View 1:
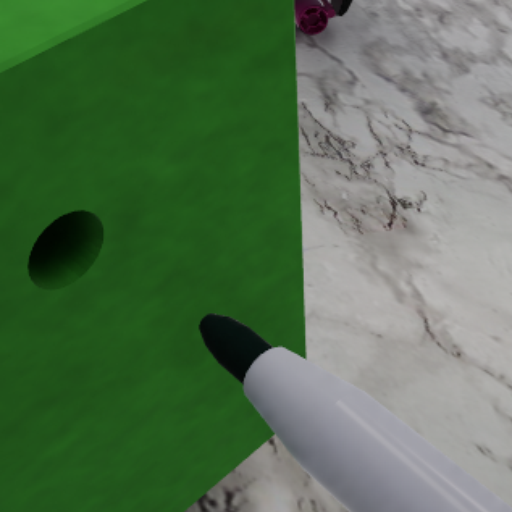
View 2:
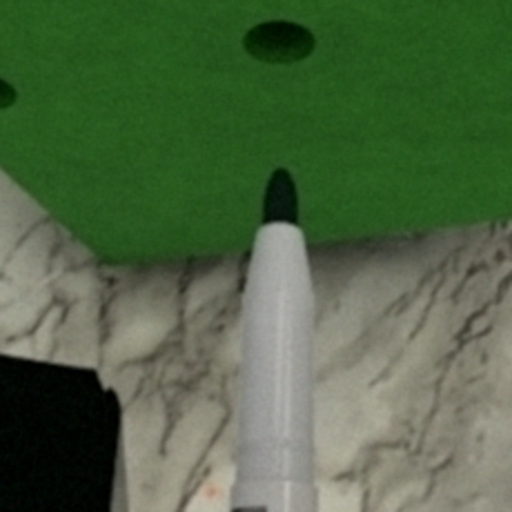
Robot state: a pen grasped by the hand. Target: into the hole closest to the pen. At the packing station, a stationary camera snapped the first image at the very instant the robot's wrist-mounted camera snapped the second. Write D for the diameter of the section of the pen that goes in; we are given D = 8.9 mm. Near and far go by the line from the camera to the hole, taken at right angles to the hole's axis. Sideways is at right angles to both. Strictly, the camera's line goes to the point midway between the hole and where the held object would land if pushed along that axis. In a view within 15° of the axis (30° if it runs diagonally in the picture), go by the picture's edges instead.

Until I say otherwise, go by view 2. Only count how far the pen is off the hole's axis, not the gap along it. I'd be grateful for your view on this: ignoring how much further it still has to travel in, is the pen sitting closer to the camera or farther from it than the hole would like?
closer
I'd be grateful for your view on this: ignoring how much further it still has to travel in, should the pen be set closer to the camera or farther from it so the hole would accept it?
farther
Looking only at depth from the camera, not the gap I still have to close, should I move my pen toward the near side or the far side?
Toward the far side.
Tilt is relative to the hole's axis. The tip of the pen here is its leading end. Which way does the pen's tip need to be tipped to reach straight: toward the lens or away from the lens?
Away from the lens, by 2°.
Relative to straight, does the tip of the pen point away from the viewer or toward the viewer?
toward
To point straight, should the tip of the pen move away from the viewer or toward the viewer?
away
